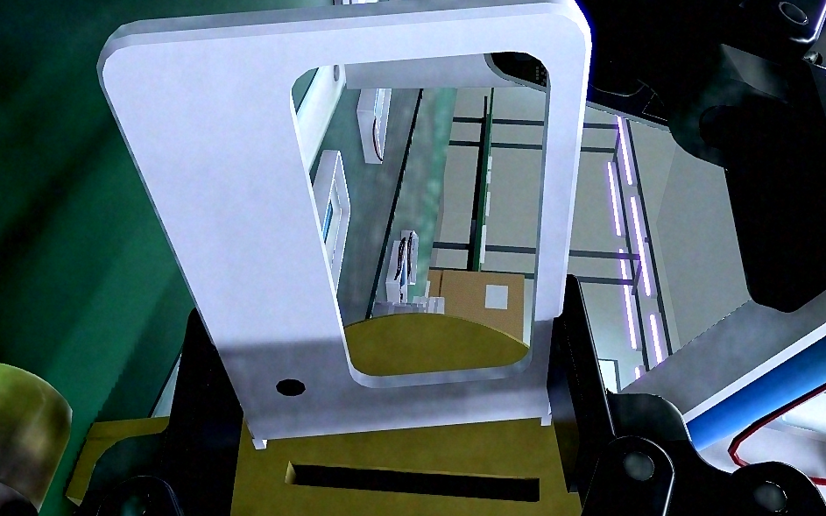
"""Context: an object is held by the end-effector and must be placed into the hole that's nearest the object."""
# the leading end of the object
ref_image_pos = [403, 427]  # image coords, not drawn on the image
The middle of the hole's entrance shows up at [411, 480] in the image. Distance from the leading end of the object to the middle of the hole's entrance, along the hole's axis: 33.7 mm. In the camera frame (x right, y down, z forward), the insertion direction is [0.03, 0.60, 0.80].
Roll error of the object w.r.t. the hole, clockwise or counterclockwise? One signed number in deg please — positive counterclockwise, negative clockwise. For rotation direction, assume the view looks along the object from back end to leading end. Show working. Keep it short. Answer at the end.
Across its leading end, its midline runs from [257, 439] to [548, 415]
Matched to the hole, that would run from [261, 420] to [550, 434]
So it's rolled about 9° counterclockwise
Final answer: 9
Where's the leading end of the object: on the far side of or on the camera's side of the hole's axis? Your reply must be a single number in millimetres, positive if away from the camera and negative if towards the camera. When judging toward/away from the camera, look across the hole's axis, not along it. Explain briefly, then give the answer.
Leading end at [403, 427], hole at [411, 480]
Gap along the axis ≈ 33.7 mm
Pushed straight in, it lands at [411, 480]
Its miss has a component of 0.6 px away from the camera
Scale that way ≈ 3.69 px/mm
Offset = 0.6 / 3.69 = 0.2 mm
Final answer: 0.2
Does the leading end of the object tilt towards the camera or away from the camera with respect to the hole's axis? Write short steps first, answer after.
If it were straight, the object would be seen about 24° from end-on
It's seen about 33° from end-on
Its back end leans 33 - 24 = 9° away from the camera, so its leading end points towards the camera
Final answer: Towards
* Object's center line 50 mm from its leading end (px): [379, 273]
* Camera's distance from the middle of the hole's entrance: 19.7 cm
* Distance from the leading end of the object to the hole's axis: 0.2 mm
